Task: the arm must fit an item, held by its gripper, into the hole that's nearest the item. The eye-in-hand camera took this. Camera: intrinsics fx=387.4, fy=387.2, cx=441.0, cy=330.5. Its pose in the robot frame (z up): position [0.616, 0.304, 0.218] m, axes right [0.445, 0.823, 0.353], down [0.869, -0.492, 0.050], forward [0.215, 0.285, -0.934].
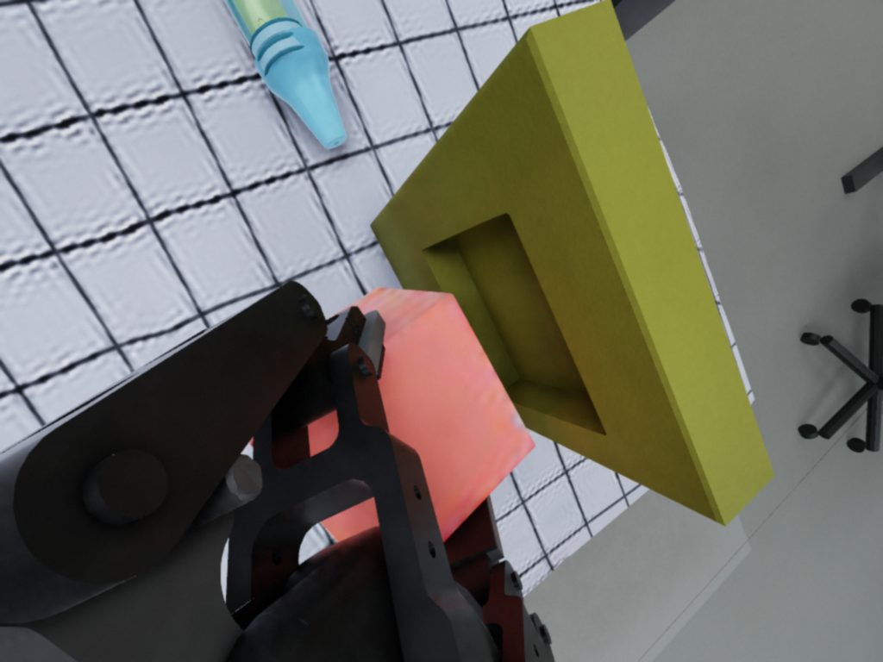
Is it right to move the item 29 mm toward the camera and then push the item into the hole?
Not yet. Tilt the item's rear end 7° up in the image and 3° away from the camera, pivoting on its leading end. Roll it 8° counterclockwise, as seen from its rear end. Then make that move, and slide it straight in.

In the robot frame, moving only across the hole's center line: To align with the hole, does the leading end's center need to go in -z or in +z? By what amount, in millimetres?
+z, 28 mm

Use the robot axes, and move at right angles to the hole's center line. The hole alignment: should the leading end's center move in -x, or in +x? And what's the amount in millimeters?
-x, 9 mm

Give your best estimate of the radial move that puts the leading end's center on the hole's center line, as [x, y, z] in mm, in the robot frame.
[-8.9, 0.0, 27.8]

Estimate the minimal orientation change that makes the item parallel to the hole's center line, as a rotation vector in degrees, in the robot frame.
[5, 0, -5]

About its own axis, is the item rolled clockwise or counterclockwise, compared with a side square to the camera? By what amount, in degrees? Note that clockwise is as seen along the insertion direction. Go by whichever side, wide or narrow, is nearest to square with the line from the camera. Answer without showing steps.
clockwise, 27°
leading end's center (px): [450, 359]
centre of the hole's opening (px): [498, 328]
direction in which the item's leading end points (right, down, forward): [0.75, -0.57, 0.34]
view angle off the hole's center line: 66°
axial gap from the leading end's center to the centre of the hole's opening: 13 mm
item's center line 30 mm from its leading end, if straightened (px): [389, 398]
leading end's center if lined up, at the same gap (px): [468, 347]
